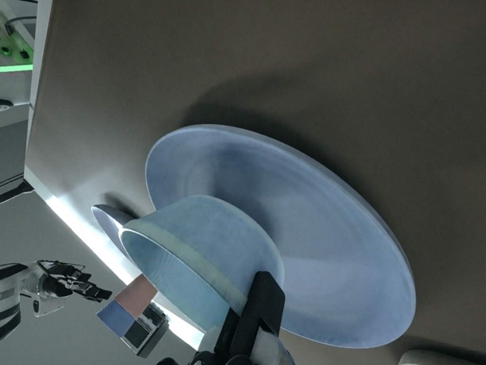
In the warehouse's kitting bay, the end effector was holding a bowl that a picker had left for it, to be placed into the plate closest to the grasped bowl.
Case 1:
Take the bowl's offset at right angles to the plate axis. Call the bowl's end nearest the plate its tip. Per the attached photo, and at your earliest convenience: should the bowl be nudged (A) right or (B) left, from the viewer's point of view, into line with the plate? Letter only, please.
A
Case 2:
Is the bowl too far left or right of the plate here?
left
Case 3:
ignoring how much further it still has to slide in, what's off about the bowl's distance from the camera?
it's too close
